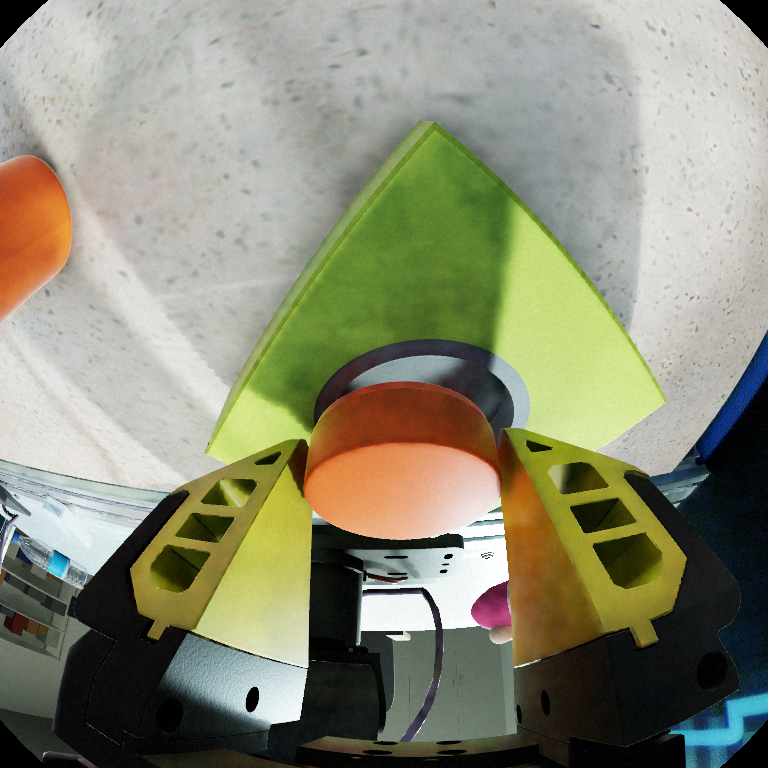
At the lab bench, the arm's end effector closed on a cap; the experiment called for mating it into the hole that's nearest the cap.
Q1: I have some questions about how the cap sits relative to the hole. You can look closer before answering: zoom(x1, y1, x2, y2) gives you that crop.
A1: zoom(260, 250, 680, 670)
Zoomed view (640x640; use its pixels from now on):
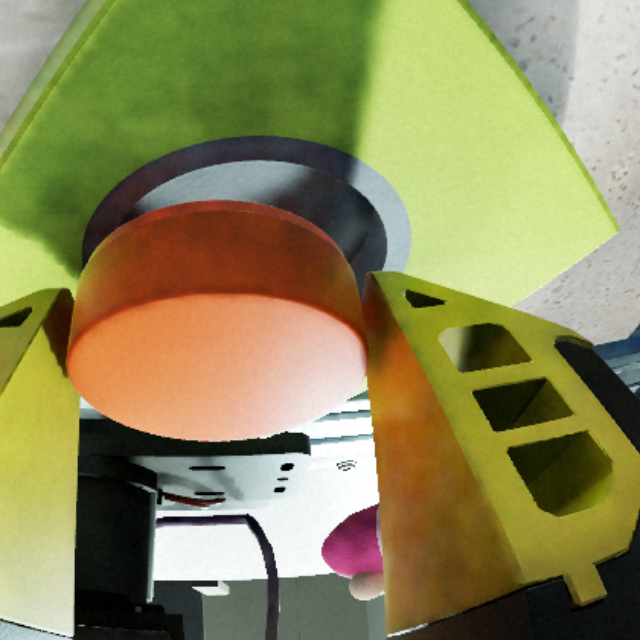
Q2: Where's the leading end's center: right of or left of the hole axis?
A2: left
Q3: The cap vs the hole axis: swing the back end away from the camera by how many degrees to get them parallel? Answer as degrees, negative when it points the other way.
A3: 1
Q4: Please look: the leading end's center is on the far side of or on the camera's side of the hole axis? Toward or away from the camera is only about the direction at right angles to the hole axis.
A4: far side
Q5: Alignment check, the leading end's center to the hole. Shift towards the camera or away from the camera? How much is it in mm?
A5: 3.8 mm towards
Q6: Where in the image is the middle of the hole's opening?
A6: (248, 271)
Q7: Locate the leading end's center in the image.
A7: (216, 299)
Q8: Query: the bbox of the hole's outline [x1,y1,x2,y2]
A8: [107, 161, 386, 345]
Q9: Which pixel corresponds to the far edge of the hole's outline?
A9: (249, 345)
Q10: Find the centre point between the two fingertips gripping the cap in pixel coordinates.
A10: (216, 302)
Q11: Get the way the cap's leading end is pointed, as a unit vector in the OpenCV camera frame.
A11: [0.02, -0.67, 0.74]
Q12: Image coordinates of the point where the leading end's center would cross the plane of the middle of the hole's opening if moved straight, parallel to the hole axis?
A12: (216, 286)
